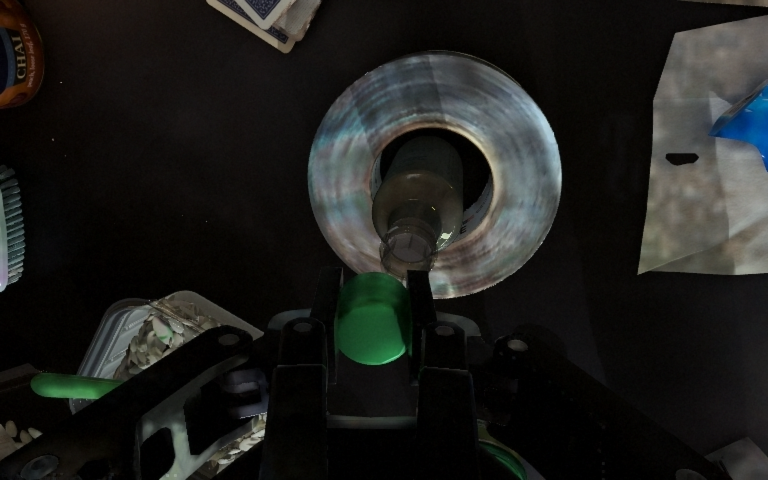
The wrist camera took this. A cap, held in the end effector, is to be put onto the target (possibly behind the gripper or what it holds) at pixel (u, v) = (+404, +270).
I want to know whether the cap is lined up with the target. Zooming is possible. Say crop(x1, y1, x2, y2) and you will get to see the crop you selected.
crop(320, 180, 500, 360)
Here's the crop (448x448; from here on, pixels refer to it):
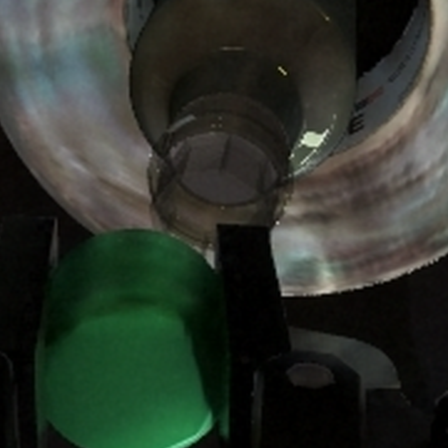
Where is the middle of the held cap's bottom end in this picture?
(134,307)
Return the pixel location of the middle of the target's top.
(209,224)
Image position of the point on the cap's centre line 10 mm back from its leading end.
(133,347)
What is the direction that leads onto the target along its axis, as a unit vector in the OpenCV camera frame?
[0.14, -0.38, 0.91]
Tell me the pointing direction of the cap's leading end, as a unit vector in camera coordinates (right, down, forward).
[-0.01, -0.42, 0.91]
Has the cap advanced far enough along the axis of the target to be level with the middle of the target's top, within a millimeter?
No
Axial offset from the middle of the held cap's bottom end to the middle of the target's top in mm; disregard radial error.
34.0 mm
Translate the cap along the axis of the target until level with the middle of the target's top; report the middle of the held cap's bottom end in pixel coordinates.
(166,203)
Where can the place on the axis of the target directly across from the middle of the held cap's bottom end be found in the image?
(185,330)
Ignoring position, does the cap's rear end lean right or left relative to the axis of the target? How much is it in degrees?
9 degrees right
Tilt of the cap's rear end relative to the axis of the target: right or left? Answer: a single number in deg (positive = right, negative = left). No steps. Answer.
+9
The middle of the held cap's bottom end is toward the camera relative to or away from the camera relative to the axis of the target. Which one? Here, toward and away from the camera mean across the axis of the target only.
Toward
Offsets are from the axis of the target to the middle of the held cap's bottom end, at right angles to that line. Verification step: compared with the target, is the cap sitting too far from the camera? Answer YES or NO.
NO
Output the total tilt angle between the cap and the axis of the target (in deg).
9
